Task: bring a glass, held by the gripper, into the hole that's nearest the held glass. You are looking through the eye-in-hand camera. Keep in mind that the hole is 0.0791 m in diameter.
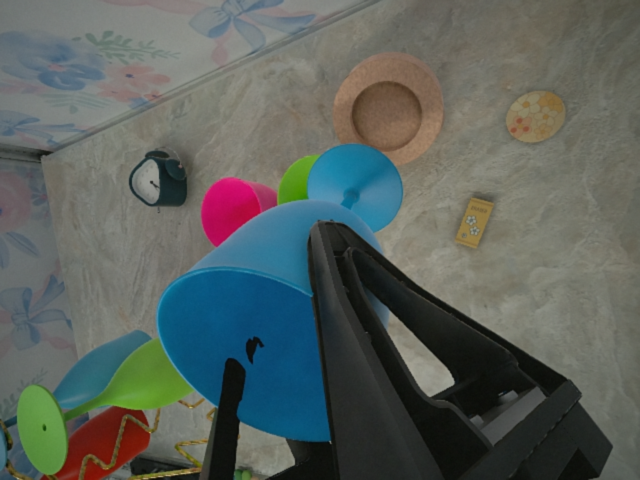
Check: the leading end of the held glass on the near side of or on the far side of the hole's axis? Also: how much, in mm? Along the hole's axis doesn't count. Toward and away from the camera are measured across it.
Near side, 1.6 mm
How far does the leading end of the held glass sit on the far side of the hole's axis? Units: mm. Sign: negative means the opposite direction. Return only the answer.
-1.6
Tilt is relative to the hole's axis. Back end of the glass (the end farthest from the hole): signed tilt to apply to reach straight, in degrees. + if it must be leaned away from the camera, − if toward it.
13°
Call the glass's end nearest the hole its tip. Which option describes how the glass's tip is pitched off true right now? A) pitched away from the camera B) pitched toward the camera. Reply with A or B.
A
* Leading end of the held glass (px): (353, 192)
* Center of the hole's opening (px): (384, 119)
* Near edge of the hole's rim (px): (397, 82)
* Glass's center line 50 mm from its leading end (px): (338, 219)
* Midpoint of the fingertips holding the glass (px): (277, 295)
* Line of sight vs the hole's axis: 23°
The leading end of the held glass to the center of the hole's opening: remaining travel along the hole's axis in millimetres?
Unclear at this size: probably 125 to 165 mm. A closer look would help.
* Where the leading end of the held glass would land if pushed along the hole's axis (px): (379, 115)
